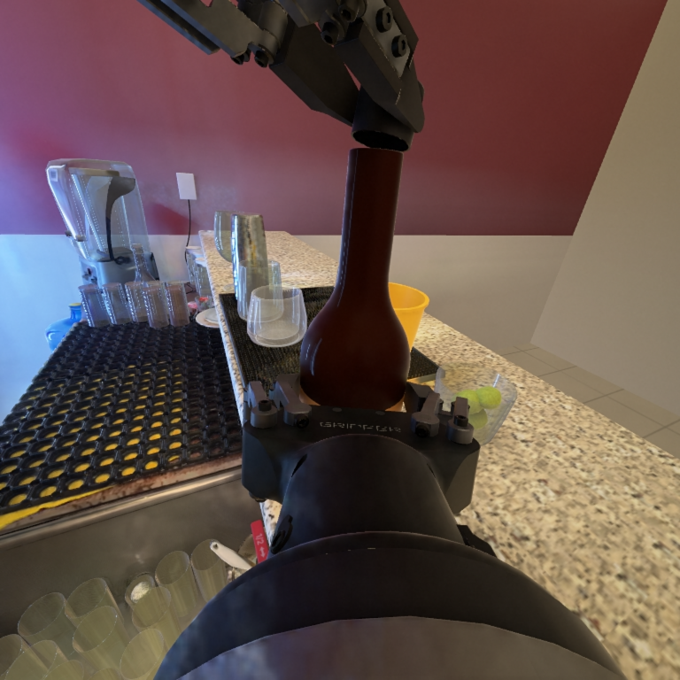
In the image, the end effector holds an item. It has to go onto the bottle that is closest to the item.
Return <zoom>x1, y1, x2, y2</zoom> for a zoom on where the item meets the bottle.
<zoom>330, 60, 440, 170</zoom>
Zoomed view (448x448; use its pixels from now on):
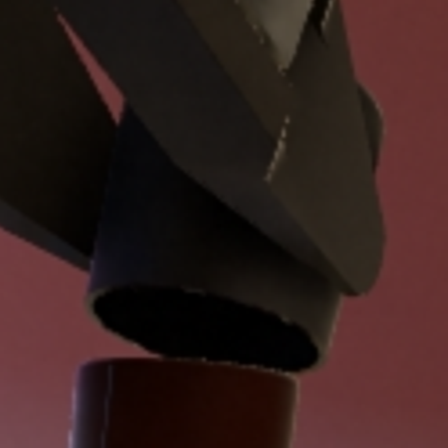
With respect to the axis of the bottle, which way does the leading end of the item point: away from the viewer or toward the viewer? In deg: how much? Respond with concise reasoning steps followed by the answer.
Leading end at [205, 333]
10 mm back along its center line: [226, 240]
If it were straight, that would be at [215, 235]
The difference has a component of 2.4 px away from the viewer
At about 1.71 px/mm, that's 2.4 / 1.71 = 1.4 mm
Its rear end leans asin(1.4 / 10) = 8° that way, so its leading end points toward the viewer
So: toward, 8°
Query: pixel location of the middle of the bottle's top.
[187, 371]
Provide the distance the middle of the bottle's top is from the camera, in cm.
18.2 cm
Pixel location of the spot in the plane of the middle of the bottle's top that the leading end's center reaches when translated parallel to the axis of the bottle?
[200, 373]
